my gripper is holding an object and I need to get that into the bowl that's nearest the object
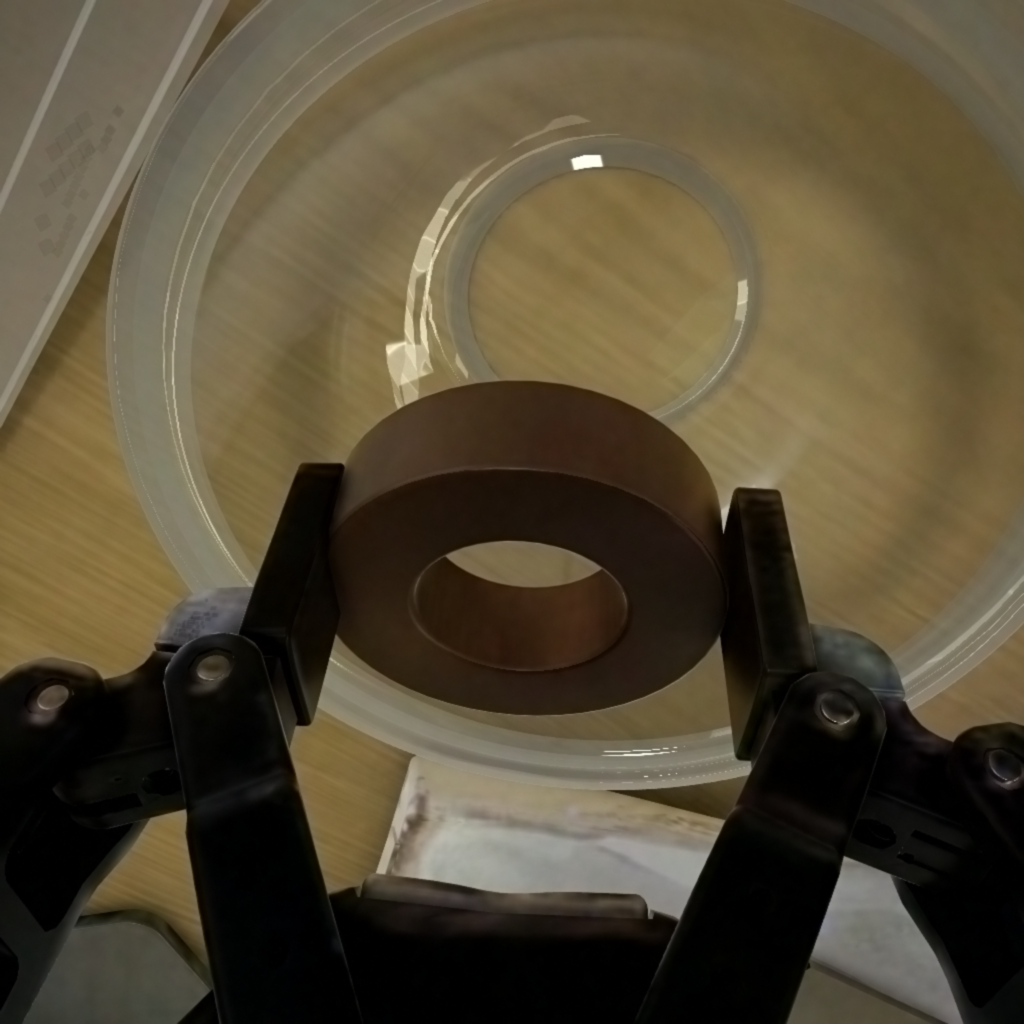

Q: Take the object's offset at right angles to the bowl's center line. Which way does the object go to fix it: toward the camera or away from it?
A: Toward the camera, 5 mm.
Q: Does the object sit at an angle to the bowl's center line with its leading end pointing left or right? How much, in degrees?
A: 1° right
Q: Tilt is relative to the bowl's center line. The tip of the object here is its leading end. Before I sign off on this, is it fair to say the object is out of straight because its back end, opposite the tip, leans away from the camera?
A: Yes
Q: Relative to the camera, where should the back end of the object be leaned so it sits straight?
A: Toward the camera
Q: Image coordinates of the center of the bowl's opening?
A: [609, 467]
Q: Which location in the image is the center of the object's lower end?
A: [526, 524]
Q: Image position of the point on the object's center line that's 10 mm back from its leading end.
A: [523, 569]
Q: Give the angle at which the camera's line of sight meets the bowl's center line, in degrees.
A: 32
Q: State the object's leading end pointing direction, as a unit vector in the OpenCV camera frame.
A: [0.07, -0.74, 0.67]
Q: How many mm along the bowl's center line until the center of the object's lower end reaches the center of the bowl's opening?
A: 10 mm
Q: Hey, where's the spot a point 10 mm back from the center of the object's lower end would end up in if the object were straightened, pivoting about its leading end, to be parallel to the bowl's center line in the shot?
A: [523, 559]
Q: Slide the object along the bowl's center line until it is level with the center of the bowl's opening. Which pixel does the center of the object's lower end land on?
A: [529, 492]
